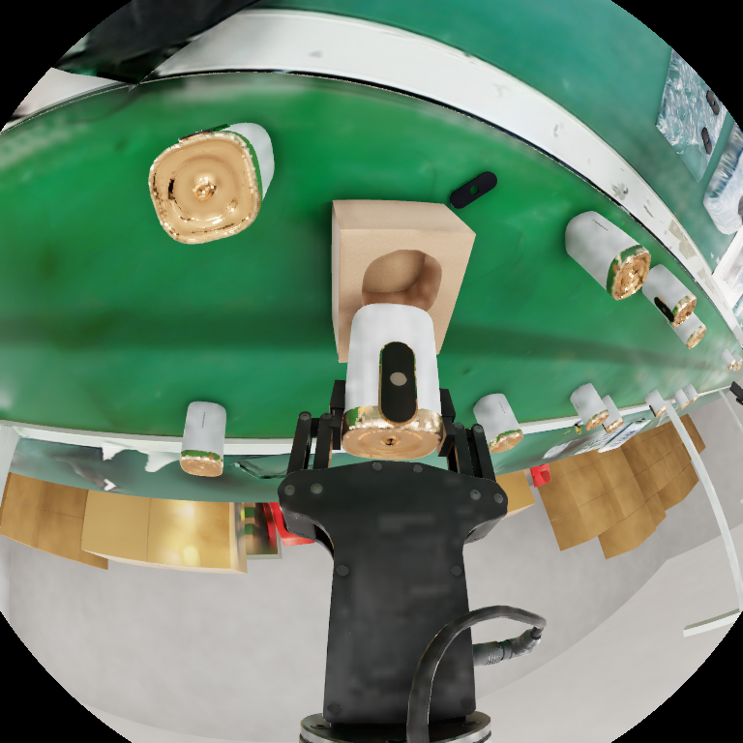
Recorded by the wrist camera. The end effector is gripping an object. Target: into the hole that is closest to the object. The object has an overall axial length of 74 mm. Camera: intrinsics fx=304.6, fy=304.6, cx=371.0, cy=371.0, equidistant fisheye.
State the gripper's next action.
Tilt the object's rear end 14.3° to the right and 2.4° toward the viewer, pivoting on its leading end. Move the object 16.1 mm to the right and 12.2 mm toward the viewer. Then push it straight in.
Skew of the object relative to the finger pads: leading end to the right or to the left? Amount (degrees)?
0.6° left
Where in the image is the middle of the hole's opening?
(402, 288)
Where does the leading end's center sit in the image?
(391, 330)
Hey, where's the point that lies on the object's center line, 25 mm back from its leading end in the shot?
(391, 363)
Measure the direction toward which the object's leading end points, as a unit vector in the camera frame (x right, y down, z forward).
[0.04, -0.84, 0.54]
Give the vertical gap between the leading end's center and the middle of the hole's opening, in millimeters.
19.7
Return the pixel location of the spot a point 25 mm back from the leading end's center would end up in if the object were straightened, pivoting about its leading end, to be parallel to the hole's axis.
(401, 359)
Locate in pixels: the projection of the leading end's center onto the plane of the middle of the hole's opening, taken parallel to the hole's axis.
(384, 310)
